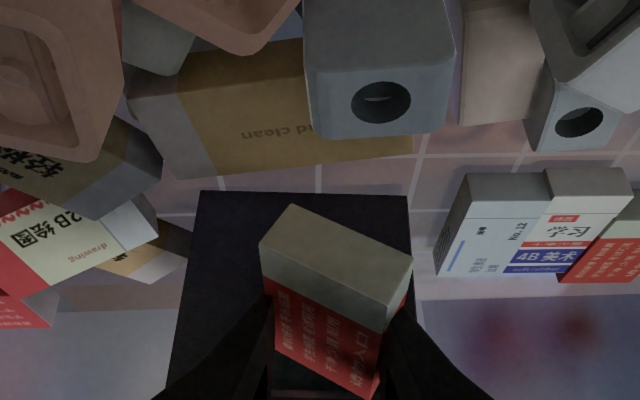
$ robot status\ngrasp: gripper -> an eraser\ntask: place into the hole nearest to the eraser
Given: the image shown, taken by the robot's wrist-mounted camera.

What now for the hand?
Tilt the eraser's back end 7.0° toward the camera, pivoting on its leading end. Roll it 28.4° counterclockwise, as seen from its back end. Then guide it straight in.
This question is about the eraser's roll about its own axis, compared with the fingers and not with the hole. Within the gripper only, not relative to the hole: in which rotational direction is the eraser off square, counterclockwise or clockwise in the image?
Clockwise
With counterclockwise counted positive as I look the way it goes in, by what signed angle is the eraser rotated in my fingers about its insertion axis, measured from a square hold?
-28.2°
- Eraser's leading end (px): (330, 354)
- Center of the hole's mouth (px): (327, 360)
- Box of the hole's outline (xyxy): [265, 329, 388, 392]
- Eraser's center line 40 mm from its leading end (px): (335, 262)
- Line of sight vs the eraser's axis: 24.9°
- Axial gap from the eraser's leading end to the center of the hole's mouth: 4 mm
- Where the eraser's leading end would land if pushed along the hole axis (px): (330, 359)
